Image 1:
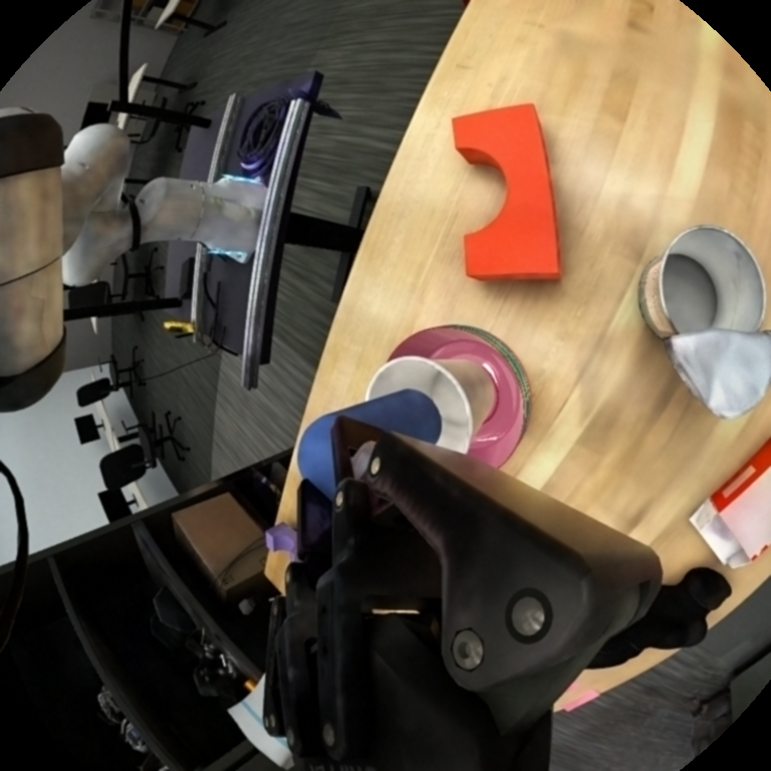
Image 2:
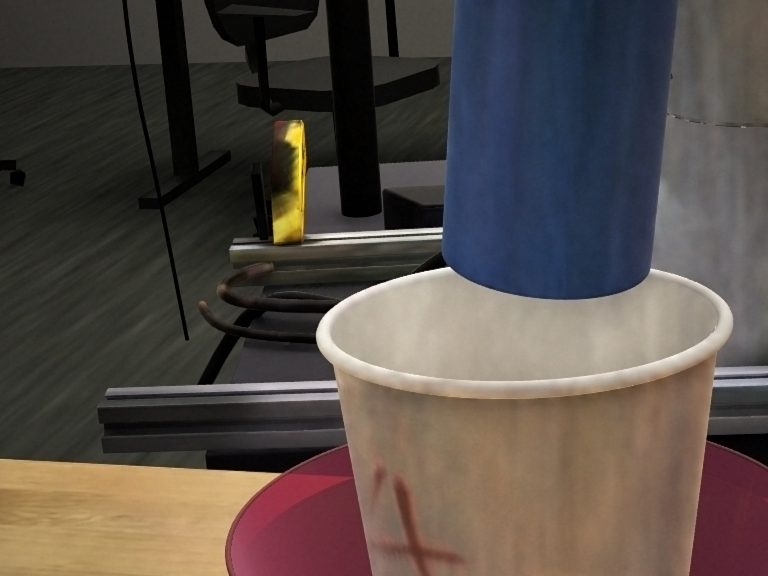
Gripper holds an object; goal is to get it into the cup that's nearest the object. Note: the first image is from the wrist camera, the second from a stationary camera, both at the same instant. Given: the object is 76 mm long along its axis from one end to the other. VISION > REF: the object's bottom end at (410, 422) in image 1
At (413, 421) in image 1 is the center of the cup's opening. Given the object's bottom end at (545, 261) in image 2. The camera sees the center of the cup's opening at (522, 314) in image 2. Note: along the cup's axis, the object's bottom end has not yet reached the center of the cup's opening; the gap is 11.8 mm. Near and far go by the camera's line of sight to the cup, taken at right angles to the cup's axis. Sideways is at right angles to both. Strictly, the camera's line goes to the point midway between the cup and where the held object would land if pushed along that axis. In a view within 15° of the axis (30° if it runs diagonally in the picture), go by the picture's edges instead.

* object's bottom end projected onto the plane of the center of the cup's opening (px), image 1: (419, 417)
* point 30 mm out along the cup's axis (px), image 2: (518, 165)
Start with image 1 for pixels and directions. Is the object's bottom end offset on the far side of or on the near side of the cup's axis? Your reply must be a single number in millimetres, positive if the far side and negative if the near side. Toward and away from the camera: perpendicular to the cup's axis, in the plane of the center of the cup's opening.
-5.7
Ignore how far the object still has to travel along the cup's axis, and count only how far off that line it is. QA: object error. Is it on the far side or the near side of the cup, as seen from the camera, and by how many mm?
Near side, 5.7 mm
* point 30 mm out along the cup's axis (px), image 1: (387, 436)
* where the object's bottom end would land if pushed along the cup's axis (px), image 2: (547, 319)
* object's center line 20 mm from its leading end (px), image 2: (555, 161)
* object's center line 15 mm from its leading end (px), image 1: (399, 428)
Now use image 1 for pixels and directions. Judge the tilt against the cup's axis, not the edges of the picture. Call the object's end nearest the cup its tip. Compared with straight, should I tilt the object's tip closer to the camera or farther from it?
Closer to the camera.
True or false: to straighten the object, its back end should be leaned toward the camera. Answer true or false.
false
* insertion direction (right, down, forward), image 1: [0.55, -0.18, 0.81]
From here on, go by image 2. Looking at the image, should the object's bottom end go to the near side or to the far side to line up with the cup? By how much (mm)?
far side, 3.2 mm
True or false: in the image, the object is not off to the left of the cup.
True
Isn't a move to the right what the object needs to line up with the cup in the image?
No
